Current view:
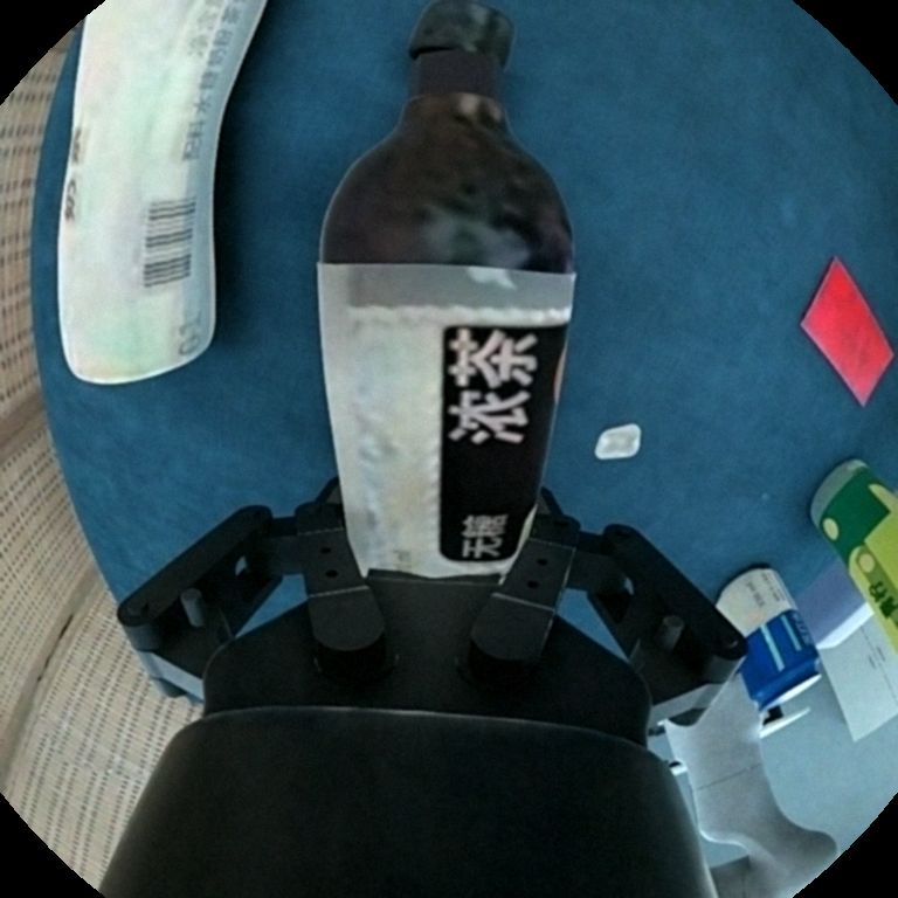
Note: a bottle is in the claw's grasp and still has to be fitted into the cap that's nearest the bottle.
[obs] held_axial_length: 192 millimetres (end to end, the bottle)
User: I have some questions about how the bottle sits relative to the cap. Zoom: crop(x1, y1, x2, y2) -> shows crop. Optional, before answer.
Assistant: crop(300, 0, 720, 420)
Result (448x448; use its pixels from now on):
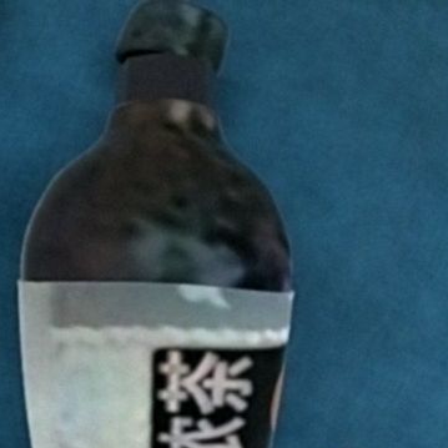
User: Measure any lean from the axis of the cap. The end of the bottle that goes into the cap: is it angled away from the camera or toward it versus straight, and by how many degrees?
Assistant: Away from the camera, 4°
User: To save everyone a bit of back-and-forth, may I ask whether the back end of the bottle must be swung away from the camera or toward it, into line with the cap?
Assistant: Away
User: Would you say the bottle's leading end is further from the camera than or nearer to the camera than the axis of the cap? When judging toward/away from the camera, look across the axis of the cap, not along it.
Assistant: nearer
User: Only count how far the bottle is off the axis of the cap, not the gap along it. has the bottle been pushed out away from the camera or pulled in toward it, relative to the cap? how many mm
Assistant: pulled in toward the camera, 13.7 mm
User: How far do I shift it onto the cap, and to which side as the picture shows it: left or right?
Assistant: 0.9 mm to the left
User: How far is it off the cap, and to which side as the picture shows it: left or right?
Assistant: 0.9 mm to the right
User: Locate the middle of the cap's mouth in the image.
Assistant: (164, 68)
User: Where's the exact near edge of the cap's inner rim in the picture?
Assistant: (169, 52)
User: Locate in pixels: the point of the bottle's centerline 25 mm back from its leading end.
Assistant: (162, 161)
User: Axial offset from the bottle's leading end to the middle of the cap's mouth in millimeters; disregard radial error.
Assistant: 5.9 mm
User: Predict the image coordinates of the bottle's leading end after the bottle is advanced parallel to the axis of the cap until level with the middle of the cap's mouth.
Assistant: (174, 52)
